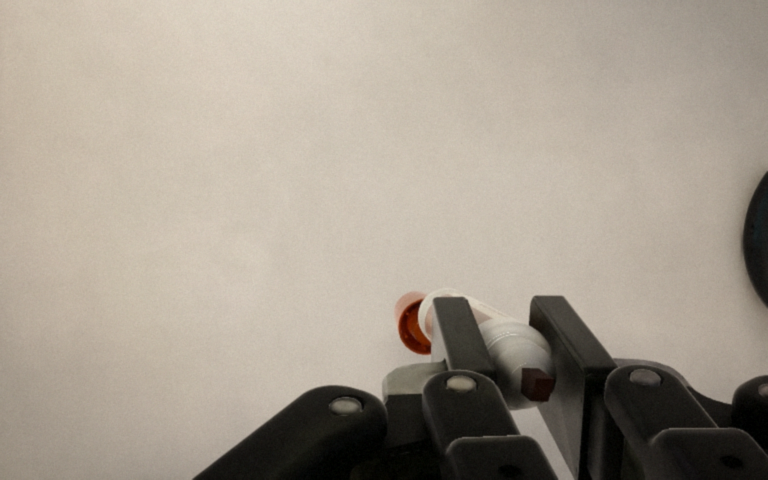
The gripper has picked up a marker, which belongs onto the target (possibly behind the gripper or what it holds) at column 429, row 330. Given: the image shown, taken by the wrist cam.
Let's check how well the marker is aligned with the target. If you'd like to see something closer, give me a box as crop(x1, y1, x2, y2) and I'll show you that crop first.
crop(370, 270, 480, 380)
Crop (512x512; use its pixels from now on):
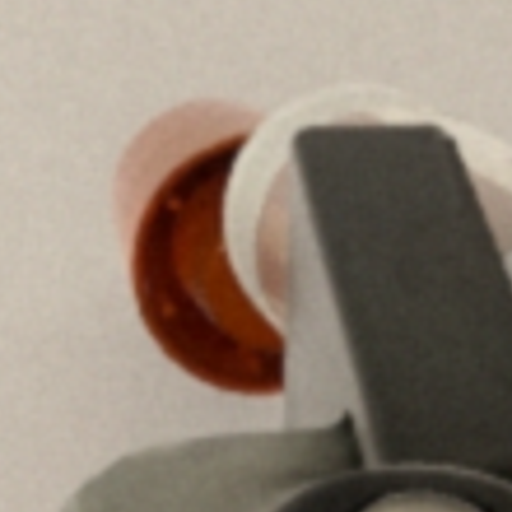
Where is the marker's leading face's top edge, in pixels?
[354, 83]
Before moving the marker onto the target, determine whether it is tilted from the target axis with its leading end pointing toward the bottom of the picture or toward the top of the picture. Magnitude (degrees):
down, 5°
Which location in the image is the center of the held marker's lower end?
[355, 216]
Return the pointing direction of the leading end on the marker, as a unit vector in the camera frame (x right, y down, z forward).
[-0.06, -0.01, 1.00]
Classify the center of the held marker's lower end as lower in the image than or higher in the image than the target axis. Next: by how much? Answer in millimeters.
higher, 4.6 mm
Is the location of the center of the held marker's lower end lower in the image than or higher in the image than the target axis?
higher
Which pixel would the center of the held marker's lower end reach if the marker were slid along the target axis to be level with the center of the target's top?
[349, 210]
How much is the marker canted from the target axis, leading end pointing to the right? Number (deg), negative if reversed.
3
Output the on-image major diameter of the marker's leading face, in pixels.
267 px
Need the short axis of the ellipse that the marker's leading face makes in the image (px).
263 px
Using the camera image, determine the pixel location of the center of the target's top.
[278, 280]
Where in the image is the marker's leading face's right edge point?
[487, 214]
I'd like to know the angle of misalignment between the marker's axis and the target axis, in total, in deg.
6°
